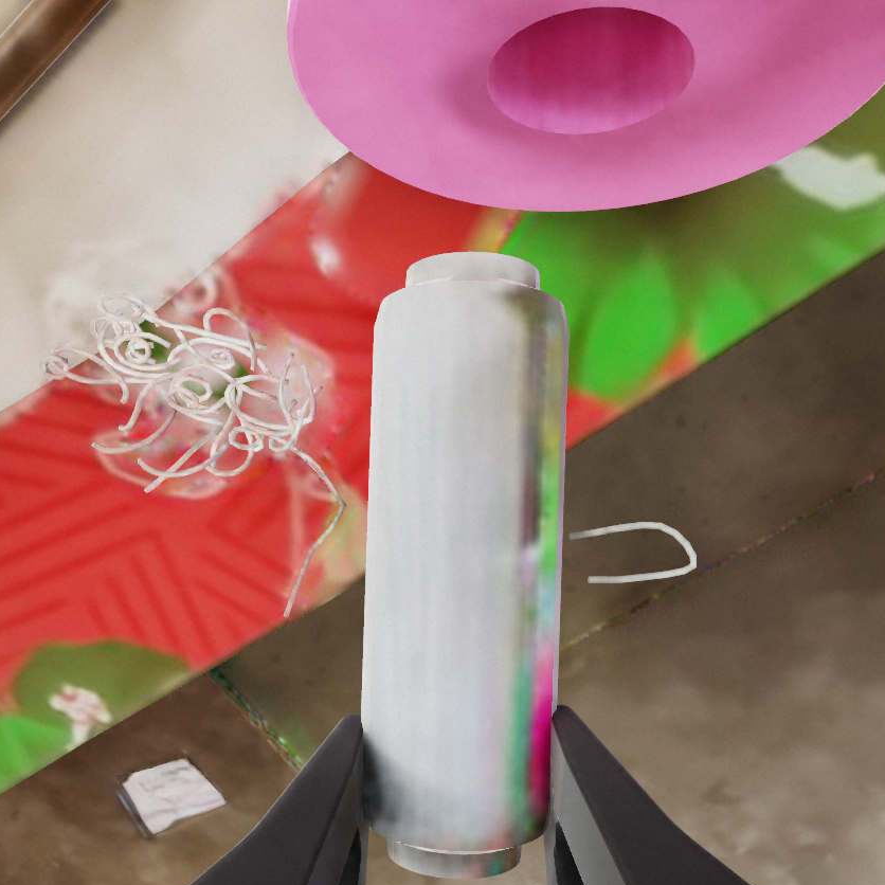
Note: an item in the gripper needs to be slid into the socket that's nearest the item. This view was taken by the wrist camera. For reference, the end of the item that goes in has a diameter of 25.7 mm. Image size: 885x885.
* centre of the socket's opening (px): (588, 78)
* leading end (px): (472, 275)
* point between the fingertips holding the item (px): (455, 745)
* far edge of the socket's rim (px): (580, 134)
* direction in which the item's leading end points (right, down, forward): [0.03, -1.00, 0.01]
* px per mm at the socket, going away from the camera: 4.6

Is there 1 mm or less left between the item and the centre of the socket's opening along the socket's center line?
no
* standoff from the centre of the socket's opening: 28.2 mm
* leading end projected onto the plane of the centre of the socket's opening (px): (478, 70)

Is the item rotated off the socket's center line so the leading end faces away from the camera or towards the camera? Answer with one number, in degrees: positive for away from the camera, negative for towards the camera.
-3

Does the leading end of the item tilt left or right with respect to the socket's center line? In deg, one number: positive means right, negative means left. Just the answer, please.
0

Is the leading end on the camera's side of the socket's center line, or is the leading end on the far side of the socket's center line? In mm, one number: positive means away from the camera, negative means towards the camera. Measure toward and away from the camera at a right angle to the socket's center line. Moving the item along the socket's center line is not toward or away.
-2.9

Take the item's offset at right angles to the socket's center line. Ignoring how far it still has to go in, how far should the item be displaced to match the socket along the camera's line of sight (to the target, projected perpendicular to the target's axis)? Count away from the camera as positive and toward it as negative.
+2.9 mm
